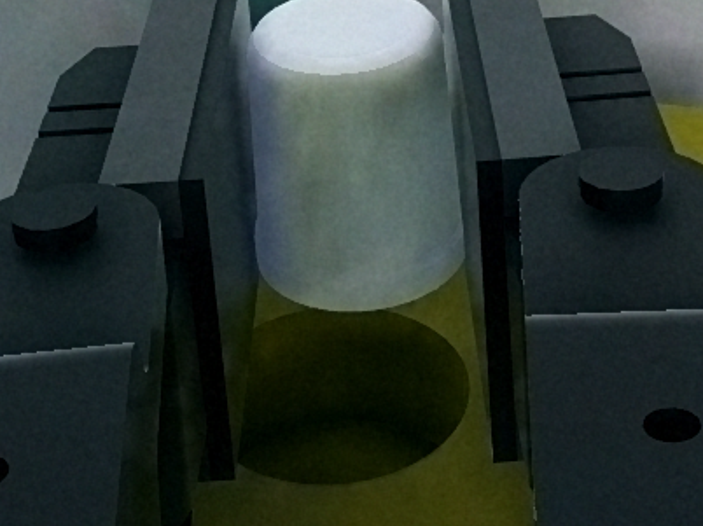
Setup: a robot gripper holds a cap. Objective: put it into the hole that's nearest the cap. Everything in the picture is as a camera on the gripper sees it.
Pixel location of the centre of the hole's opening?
(334, 389)

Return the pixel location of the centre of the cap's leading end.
(362, 248)

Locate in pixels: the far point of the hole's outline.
(331, 306)

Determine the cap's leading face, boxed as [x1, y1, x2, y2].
[257, 190, 467, 313]

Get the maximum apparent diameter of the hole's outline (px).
271 px

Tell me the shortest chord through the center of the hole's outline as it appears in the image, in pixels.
177 px

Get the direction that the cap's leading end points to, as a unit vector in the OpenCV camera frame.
[0.06, 0.92, 0.39]

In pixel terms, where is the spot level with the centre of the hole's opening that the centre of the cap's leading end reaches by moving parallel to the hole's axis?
(368, 361)

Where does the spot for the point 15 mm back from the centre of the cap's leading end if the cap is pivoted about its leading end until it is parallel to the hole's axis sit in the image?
(354, 82)

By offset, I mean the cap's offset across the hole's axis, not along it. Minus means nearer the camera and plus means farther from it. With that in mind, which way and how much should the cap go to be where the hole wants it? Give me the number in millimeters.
-3.2 mm

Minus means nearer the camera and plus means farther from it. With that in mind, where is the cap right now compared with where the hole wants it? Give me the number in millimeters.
+3.2 mm

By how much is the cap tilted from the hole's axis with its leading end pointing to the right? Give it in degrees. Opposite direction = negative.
2

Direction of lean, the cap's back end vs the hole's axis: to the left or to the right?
Left

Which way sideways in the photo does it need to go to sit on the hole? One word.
left

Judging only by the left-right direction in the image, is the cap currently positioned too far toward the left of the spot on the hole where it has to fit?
No
